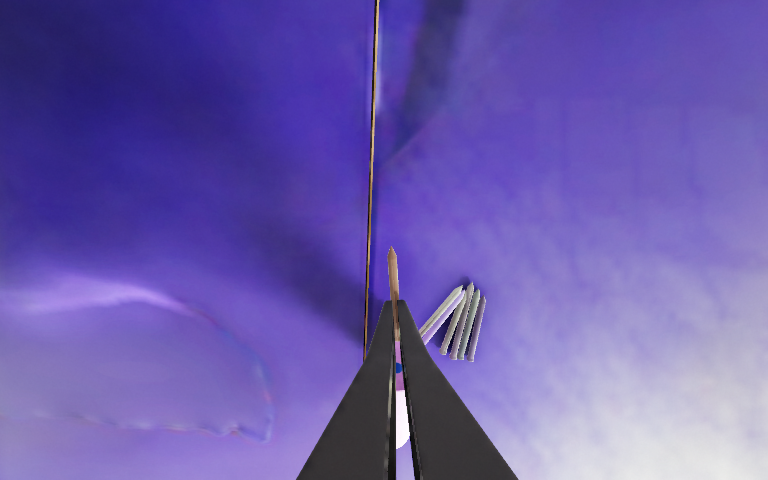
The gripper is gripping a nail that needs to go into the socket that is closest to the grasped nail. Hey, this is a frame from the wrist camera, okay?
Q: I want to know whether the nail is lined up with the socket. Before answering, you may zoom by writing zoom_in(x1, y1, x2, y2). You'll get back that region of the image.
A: zoom_in(330, 280, 460, 410)
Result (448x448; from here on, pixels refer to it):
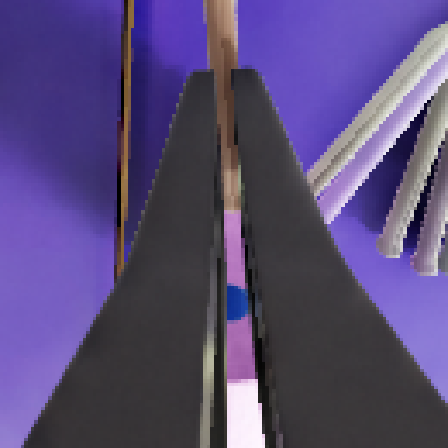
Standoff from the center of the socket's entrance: 15.8 mm

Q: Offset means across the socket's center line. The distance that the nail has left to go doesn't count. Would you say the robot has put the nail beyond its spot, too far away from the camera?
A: Yes

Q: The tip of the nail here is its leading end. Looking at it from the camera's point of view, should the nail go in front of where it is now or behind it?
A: front
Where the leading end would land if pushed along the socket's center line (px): (222, 284)
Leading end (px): (233, 200)

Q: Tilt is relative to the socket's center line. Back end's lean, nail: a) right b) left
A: b

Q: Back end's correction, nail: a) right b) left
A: a
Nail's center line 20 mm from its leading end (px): (224, 80)
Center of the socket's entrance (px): (227, 302)
